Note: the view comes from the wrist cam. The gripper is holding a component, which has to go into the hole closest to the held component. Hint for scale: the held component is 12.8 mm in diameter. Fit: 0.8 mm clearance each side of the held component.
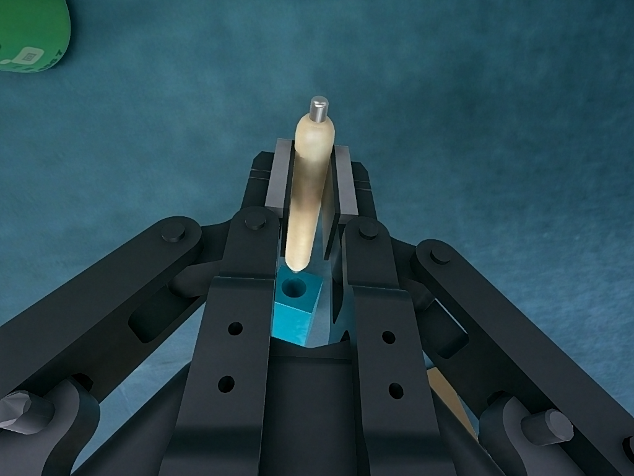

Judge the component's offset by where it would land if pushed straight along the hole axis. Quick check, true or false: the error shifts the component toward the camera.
False
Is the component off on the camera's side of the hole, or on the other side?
the other side
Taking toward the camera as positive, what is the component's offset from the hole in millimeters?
-2.1 mm
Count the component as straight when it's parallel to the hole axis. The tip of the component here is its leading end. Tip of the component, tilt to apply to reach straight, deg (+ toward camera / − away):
9°
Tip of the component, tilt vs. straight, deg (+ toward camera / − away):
-9°
